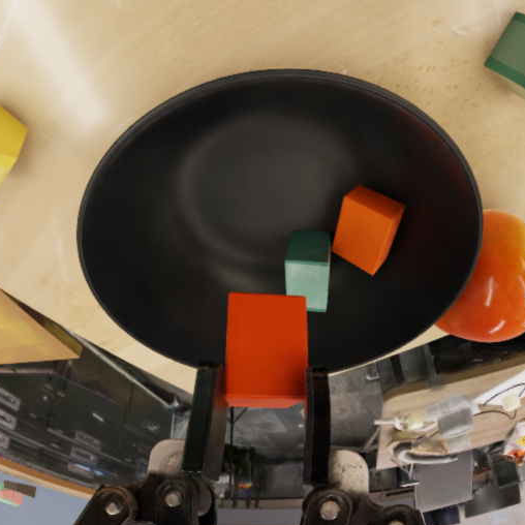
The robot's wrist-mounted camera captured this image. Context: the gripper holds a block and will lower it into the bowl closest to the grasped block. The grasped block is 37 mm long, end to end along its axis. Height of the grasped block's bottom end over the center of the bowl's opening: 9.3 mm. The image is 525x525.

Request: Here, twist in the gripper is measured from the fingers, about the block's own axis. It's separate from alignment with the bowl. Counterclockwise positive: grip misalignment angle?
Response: -12°

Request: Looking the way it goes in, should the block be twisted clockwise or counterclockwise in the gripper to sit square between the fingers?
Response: It should be twisted counterclockwise in the gripper.

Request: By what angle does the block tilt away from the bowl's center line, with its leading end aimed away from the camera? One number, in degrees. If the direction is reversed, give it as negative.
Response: -16

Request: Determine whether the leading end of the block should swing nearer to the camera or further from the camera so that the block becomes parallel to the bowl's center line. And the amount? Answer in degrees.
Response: 16 degrees further

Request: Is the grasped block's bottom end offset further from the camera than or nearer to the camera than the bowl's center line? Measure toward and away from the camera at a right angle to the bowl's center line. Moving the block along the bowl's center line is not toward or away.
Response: further

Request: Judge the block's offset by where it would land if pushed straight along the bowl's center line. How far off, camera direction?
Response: 2.4 mm too far from the camera.

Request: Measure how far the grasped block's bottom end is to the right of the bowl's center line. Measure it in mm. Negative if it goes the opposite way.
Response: -9.6
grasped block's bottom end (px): [262, 311]
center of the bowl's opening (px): [285, 288]
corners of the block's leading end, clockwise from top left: [228, 290], [306, 295], [288, 326], [227, 323]
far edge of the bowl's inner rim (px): [285, 378]
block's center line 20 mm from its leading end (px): [261, 360]
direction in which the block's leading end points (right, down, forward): [0.04, -0.94, 0.35]
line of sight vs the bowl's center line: 49 degrees
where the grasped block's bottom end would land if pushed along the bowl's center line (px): [262, 293]
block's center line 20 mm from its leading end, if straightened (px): [263, 354]
